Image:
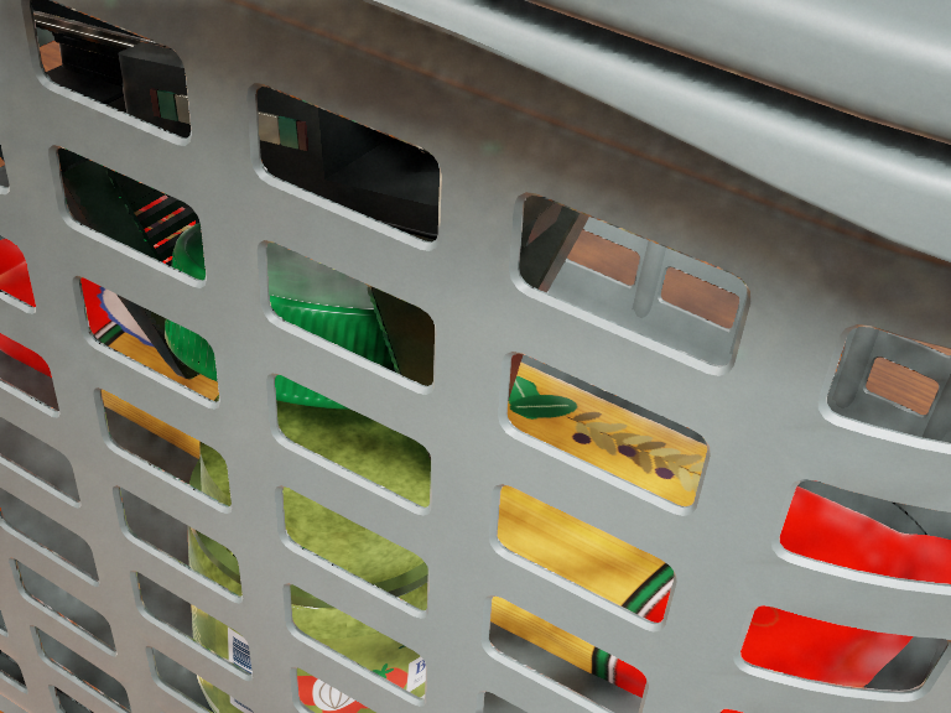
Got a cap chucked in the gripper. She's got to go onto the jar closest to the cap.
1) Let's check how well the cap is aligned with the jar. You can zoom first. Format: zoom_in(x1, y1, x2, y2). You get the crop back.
zoom_in(80, 60, 670, 650)
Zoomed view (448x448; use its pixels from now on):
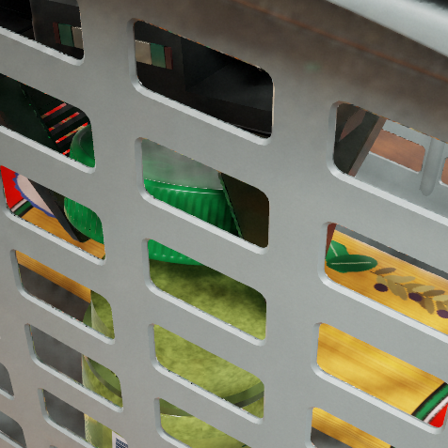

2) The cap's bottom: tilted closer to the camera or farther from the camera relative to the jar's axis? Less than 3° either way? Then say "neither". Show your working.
If it were straight, the cap would be seen about 51° from end-on
It's seen about 69° from end-on
Its upper end leans 69 - 51 = 18° farther from the camera, so its bottom points closer to the camera
Answer: closer

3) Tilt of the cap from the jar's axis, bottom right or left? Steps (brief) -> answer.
Bottom at (185, 217)
10 mm back along its center line: (189, 184)
If it were straight, that would be at (186, 189)
The difference has a component of 3.1 px right
At about 3.63 px/mm, that's 3.1 / 3.63 = 0.9 mm
Its upper end leans asin(0.9 / 10) = 5° that way, so its bottom points left
Answer: left

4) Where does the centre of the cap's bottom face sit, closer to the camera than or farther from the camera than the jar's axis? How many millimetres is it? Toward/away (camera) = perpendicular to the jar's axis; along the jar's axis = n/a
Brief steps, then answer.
Bottom at (185, 217), jar at (194, 285)
Gap along the axis ≈ 23.5 mm
Pushed straight on, it lands at (184, 279)
Its miss has a component of 5.7 px farther from the camera
Scale that way ≈ 2.27 px/mm
Offset = 5.7 / 2.27 = 2.5 mm
Answer: 2.5 mm farther

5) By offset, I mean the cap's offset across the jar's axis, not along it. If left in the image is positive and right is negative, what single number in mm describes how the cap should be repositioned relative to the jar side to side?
-3.0 mm

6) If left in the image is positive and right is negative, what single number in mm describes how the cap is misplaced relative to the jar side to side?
+3.0 mm
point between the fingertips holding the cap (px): (189, 271)
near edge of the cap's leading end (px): (187, 265)
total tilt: 18°
